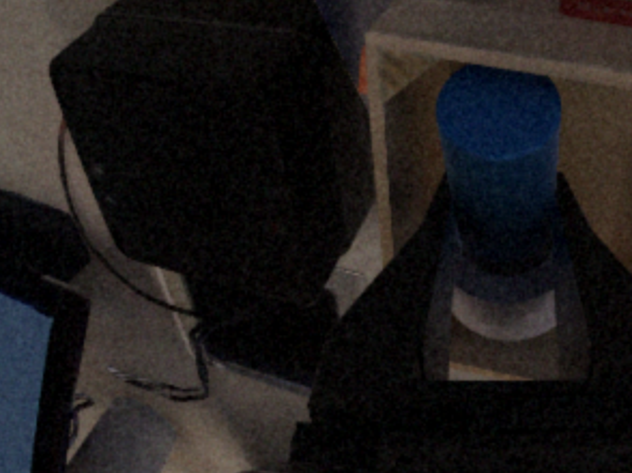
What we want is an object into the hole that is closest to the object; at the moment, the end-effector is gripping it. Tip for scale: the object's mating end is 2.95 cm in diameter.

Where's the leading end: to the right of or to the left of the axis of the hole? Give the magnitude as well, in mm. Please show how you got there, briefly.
Leading end at (505, 218), hole at (507, 229)
Gap along the axis ≈ 4.3 mm
Pushed straight in, it lands at (505, 225)
Its miss has a component of 1.0 px left
Scale that way ≈ 3.25 px/mm
Offset = 1.0 / 3.25 = 0.3 mm
So: 0.3 mm left
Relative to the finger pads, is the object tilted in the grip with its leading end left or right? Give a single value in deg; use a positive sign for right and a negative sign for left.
2
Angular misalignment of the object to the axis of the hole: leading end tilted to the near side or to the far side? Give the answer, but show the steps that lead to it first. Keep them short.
If it were straight, the object would be seen about 28° from end-on
It's seen about 26° from end-on
Its back end leans 28 - 26 = 2° to the near side, so its leading end points to the far side
So: far side
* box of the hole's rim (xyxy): [456, 186, 557, 276]
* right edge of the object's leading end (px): (553, 214)
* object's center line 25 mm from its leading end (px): (502, 178)
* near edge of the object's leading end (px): (508, 263)
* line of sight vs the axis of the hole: 27°
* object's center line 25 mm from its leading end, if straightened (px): (501, 176)
